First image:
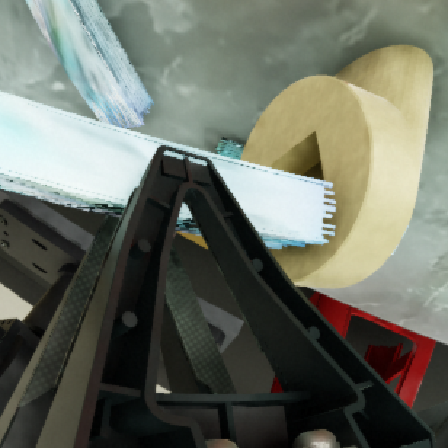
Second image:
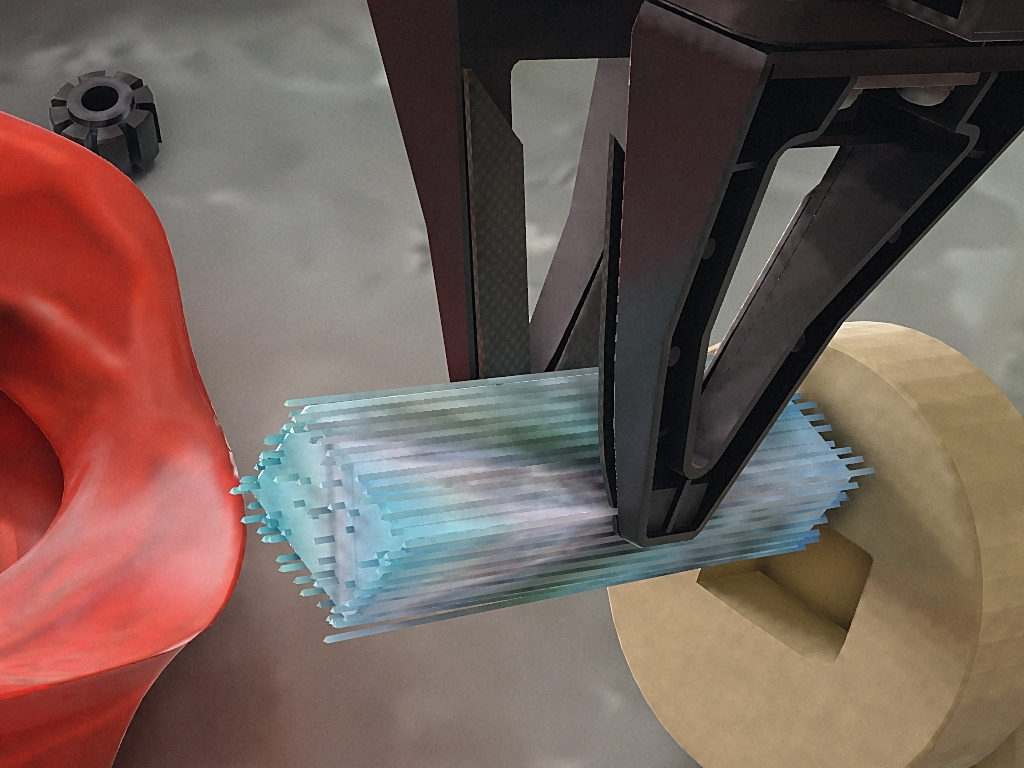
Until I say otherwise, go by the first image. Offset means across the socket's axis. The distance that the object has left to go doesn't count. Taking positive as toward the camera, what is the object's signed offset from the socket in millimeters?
+13 mm
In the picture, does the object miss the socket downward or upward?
It misses downward in the picture.
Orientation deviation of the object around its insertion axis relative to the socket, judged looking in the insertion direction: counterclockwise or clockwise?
clockwise
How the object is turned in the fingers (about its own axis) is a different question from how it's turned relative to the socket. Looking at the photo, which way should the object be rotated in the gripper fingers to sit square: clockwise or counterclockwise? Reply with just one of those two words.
counterclockwise
